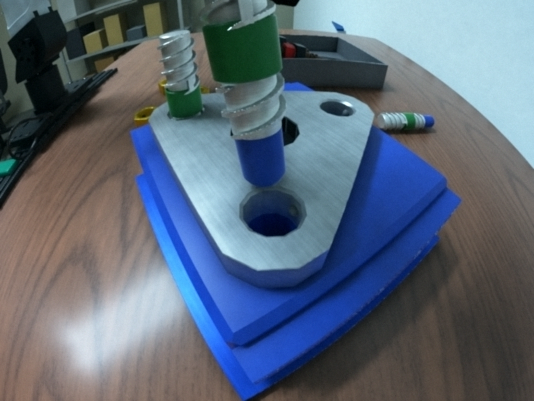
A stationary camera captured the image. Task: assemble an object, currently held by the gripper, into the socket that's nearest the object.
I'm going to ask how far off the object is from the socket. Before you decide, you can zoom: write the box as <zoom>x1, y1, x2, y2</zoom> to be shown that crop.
<zoom>80, 0, 410, 330</zoom>
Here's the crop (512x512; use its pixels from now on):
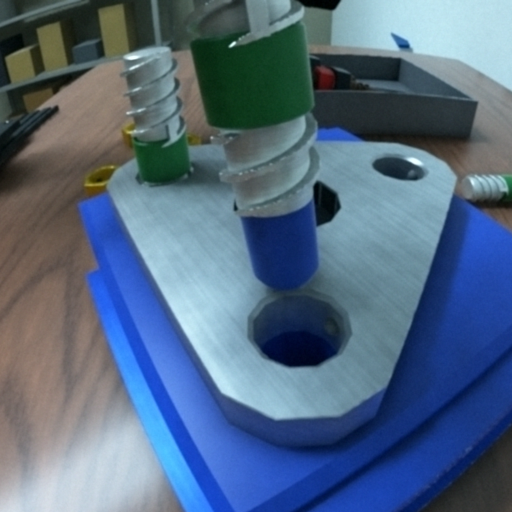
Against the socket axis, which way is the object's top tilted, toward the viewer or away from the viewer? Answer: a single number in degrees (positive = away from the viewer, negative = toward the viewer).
3
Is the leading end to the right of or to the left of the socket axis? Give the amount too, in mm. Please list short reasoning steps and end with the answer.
Leading end at (287, 273), socket at (299, 324)
Gap along the axis ≈ 4.3 mm
Pushed straight in, it lands at (287, 286)
Its miss has a component of 12.8 px to the left
Scale that way ≈ 4.27 px/mm
Offset = 12.8 / 4.27 = 3.0 mm
Answer: Left, 3.0 mm
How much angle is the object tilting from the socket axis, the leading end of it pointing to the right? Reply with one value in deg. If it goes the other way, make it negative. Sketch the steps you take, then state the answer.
Leading end at (287, 273)
50 mm back along its center line: (250, 55)
If it were straight, that would be at (288, 55)
The difference has a component of 39.4 px to the left
At about 5.87 px/mm, that's 39.4 / 5.87 = 6.7 mm
Its top leans asin(6.7 / 50) = 8° that way, so its leading end points to the right
Answer: 8
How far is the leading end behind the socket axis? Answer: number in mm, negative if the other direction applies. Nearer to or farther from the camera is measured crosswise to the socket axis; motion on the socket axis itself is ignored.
12.3
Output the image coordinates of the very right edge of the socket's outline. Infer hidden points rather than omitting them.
(349, 325)
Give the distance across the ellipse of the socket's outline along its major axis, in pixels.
100 px
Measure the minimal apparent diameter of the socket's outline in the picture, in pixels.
76 px
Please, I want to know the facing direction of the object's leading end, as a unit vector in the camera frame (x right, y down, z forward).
[0.12, 0.71, 0.69]
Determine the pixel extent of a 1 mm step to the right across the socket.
4.5
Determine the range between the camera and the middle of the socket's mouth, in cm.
8.8 cm
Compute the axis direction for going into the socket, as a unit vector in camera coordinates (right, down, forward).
[-0.01, 0.67, 0.74]
